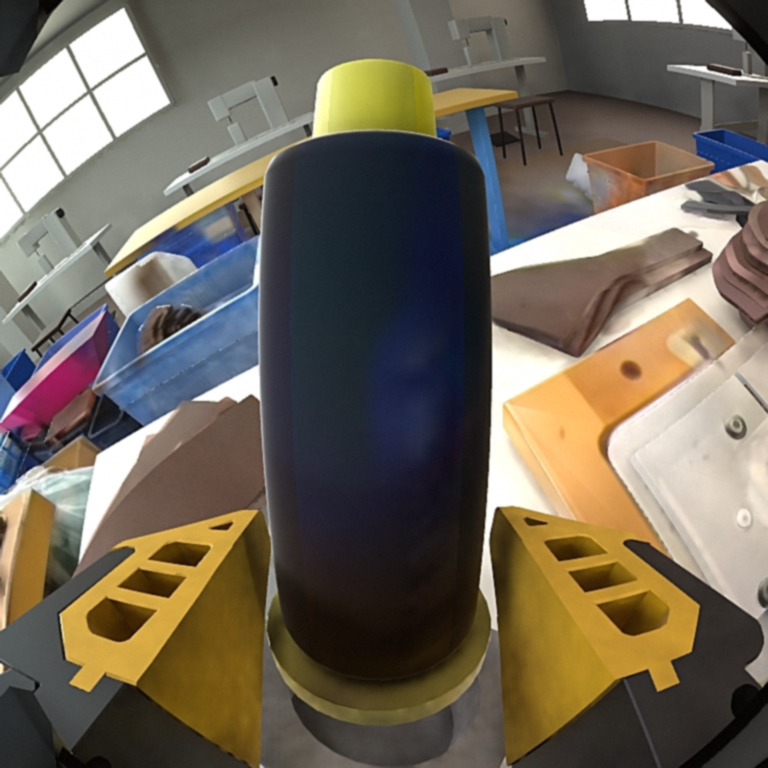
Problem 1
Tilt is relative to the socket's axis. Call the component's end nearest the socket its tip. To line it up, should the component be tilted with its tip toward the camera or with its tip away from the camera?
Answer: Tilt it 3° with its tip toward the camera.

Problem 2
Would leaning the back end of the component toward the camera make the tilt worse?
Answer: Yes

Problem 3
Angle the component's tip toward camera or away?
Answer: toward

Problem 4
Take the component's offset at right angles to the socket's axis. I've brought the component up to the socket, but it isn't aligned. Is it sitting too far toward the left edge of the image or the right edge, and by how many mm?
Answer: The left edge, 6.8 mm

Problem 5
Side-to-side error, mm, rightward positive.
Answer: -6.8 mm

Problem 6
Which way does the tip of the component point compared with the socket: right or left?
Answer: Right

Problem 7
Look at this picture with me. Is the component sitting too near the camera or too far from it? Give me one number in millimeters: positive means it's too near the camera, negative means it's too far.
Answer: -2.2 mm

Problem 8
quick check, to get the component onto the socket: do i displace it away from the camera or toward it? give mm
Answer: toward the camera, 2.2 mm
